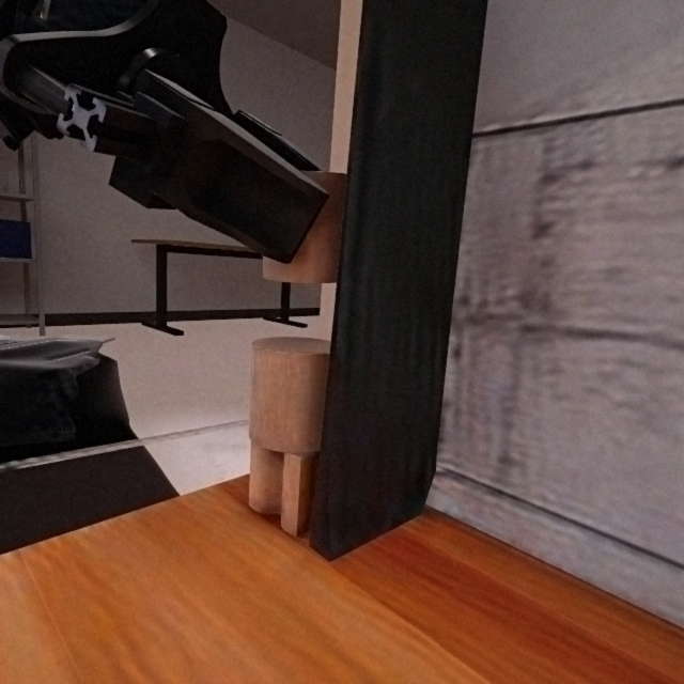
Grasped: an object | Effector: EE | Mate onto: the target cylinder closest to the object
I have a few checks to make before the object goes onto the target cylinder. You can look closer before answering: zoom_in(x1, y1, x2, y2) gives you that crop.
zoom_in(160, 70, 470, 380)
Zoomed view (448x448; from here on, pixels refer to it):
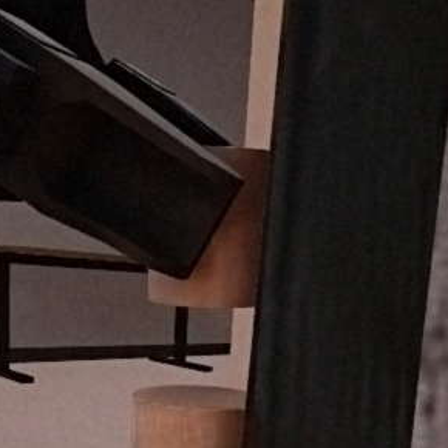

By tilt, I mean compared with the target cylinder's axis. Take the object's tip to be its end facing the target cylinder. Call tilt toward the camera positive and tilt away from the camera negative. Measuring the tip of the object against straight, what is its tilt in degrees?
-5°

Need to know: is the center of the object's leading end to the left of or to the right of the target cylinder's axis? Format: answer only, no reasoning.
Right

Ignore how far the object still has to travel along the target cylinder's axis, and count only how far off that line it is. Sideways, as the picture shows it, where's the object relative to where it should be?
Too far right

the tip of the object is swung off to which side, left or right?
right

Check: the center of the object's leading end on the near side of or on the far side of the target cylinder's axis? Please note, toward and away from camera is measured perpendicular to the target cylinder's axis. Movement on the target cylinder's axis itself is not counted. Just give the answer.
Far side
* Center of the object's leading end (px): (215, 299)
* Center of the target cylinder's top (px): (200, 395)
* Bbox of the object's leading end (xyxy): [148, 291, 281, 308]
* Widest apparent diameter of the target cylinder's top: 136 px
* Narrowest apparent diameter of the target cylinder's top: 24 px
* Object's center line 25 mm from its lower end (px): (216, 178)
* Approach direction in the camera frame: [-0.07, 0.98, 0.16]
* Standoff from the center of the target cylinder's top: 20.8 mm
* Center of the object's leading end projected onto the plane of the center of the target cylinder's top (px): (210, 393)
